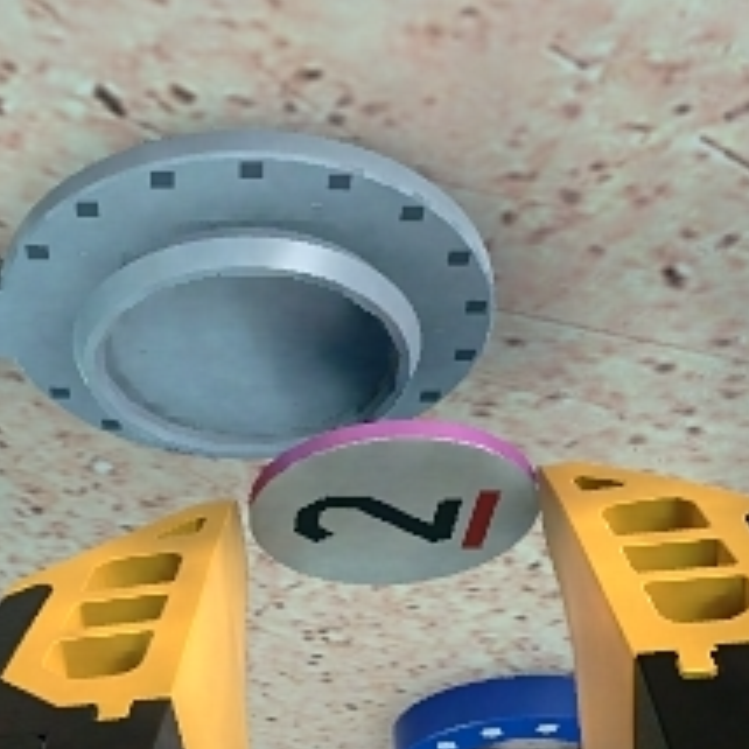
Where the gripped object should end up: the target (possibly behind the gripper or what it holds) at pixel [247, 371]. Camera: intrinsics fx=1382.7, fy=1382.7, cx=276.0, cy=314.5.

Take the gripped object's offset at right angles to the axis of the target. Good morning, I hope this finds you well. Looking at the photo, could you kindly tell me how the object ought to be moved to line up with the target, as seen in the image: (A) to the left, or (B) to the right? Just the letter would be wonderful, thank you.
A
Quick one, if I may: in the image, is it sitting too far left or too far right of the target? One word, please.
right
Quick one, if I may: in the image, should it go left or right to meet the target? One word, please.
left
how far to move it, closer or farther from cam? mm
closer, 8 mm
